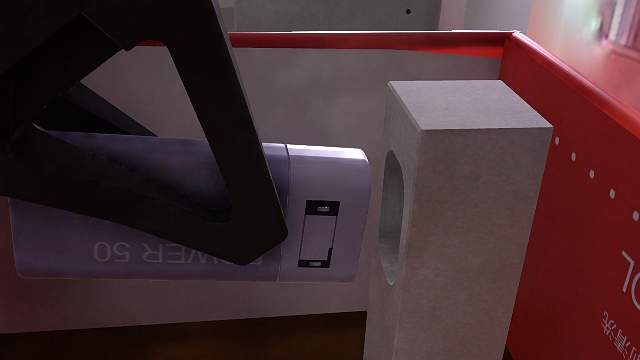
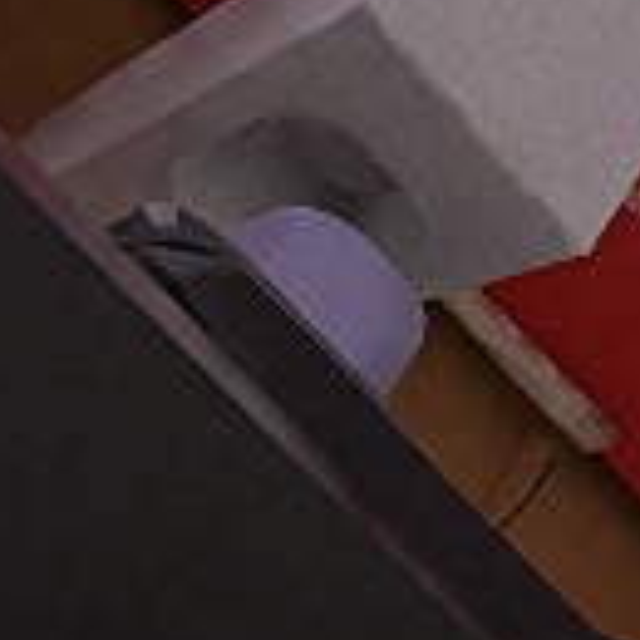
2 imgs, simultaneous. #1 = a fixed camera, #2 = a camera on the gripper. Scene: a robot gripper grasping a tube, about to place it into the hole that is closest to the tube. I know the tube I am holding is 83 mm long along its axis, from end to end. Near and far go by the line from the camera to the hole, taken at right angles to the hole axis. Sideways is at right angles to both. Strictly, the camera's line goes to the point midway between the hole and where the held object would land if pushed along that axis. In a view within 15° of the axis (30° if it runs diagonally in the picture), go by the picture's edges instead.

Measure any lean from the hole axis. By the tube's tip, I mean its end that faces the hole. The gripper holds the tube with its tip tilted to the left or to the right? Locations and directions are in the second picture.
The tip is tilted to the left.
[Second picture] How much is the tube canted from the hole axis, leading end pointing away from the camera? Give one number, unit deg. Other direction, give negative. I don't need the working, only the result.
5
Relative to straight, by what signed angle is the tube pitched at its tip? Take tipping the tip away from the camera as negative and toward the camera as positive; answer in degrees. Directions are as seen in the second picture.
-5°
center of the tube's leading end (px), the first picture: (356, 216)
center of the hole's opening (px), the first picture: (390, 218)
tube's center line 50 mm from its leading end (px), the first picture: (162, 209)
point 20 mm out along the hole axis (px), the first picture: (318, 221)
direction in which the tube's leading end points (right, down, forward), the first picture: [0.98, 0.05, 0.19]
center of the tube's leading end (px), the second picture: (287, 300)
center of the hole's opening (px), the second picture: (292, 209)
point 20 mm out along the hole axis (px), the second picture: (188, 337)
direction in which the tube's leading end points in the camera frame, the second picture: [0.46, -0.66, 0.60]
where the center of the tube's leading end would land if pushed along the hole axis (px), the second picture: (340, 233)
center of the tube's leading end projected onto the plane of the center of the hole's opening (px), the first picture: (395, 215)
